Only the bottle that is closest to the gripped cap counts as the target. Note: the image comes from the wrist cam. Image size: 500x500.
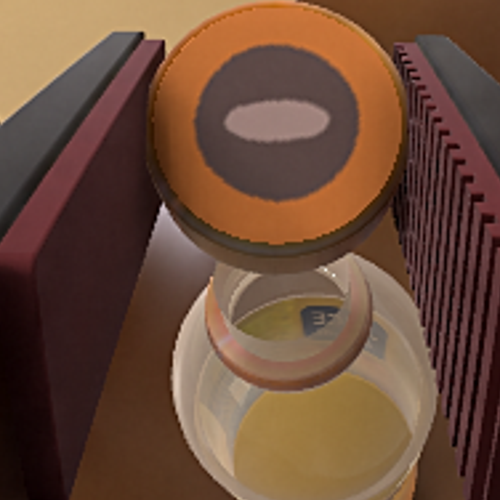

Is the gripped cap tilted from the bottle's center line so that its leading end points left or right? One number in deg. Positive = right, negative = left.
-2
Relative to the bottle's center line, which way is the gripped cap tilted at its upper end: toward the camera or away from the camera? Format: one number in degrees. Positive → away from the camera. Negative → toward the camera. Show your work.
Leading end at [277, 152]
10 mm back along its center line: [277, 129]
If it were straight, that would be at [269, 109]
The difference has a component of 19.7 px toward the camera
At about 6.85 px/mm, that's 19.7 / 6.85 = 2.9 mm
Its upper end leans asin(2.9 / 10) = 17° that way, so its leading end points away from the camera
=> -17
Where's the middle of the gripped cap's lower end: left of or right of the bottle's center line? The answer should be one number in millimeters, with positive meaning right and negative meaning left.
3.3
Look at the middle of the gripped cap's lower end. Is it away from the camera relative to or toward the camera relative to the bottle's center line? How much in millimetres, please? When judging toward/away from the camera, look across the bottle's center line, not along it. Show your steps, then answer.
Leading end at [277, 152], bottle at [286, 299]
Gap along the axis ≈ 67.8 mm
Pushed straight on, it lands at [310, 333]
Its miss has a component of 37.5 px toward the camera
Scale that way ≈ 4.67 px/mm
Offset = 37.5 / 4.67 = 8.0 mm
=> toward, 8.0 mm
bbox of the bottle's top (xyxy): [205, 226, 368, 377]
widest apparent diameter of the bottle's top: 165 px
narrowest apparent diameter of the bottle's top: 150 px
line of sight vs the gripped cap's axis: 16°
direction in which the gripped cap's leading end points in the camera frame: [-0.02, 0.17, 0.98]
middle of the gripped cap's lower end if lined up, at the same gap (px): [242, 108]
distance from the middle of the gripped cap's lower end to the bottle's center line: 8.7 mm
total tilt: 17°
